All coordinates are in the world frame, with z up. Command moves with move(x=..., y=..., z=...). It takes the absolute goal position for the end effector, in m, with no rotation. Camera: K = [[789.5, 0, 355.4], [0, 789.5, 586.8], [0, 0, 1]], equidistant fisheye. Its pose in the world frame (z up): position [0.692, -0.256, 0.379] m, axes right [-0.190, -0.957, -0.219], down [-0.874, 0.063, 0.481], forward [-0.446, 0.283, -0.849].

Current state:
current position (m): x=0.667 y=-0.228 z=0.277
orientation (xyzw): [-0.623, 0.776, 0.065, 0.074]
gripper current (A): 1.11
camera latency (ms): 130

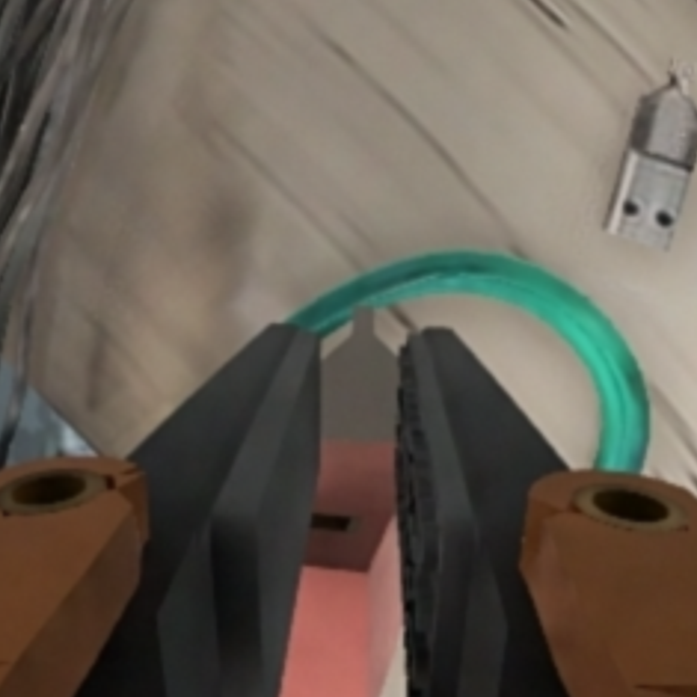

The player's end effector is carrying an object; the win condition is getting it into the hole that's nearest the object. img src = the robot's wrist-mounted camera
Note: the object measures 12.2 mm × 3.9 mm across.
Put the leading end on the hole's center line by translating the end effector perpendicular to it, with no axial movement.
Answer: move(x=0.668, y=-0.221, z=0.279)
